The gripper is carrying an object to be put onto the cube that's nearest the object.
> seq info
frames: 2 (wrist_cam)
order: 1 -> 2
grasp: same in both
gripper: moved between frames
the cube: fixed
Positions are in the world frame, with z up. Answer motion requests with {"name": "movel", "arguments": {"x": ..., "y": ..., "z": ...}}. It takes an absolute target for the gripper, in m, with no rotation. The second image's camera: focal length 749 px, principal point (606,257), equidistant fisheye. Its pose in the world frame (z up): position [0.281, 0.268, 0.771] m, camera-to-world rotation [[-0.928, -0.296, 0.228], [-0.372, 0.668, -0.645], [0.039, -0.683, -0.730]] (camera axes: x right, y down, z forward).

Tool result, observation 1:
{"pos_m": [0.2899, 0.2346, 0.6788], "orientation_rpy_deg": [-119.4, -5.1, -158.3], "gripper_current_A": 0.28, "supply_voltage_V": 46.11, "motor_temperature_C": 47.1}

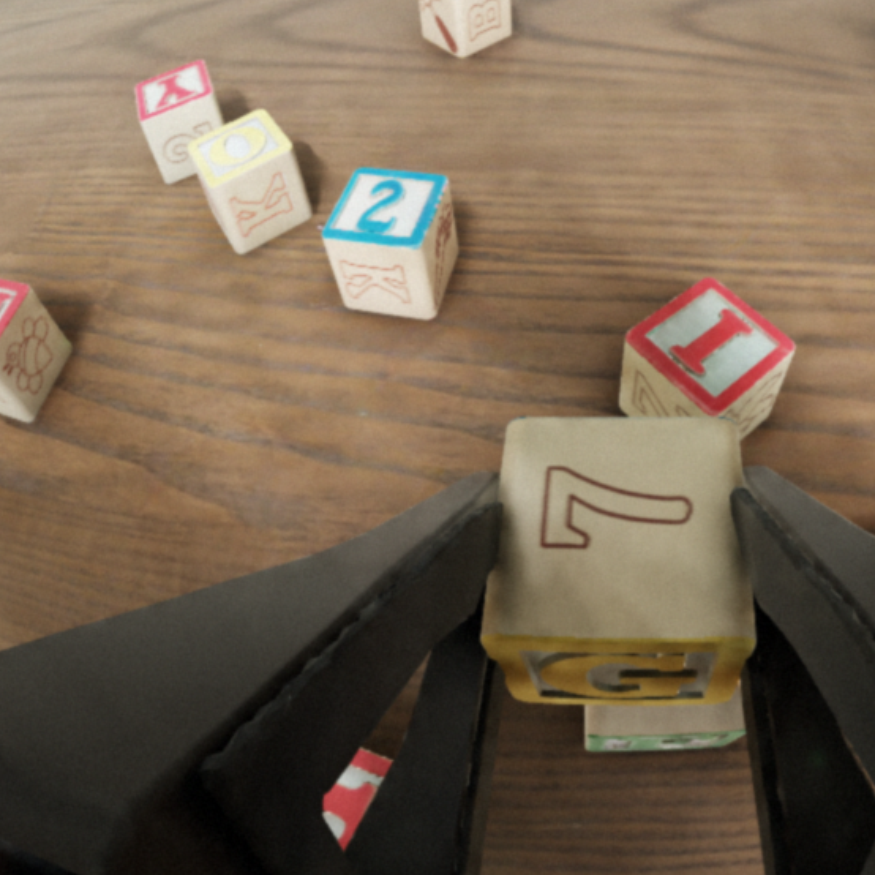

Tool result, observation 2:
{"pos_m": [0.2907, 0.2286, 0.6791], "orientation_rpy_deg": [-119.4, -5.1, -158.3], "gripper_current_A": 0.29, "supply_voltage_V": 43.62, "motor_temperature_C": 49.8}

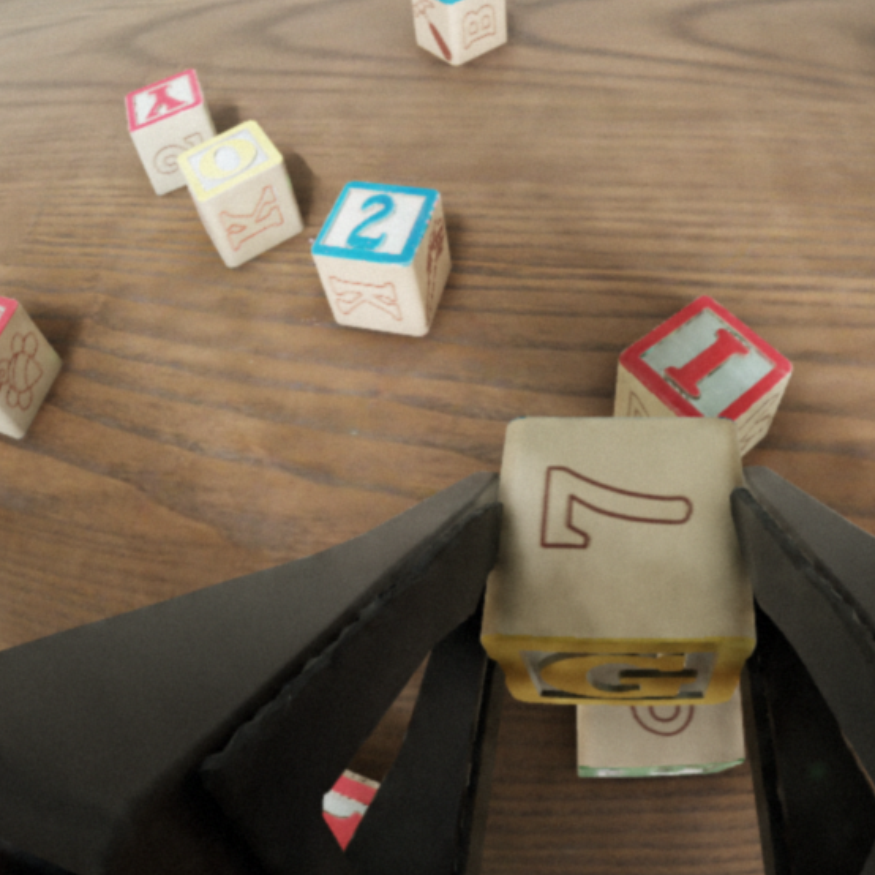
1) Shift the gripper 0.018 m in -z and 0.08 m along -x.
{"name": "movel", "arguments": {"x": 0.2107, "y": 0.2286, "z": 0.6611}}
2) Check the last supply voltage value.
43.62 V
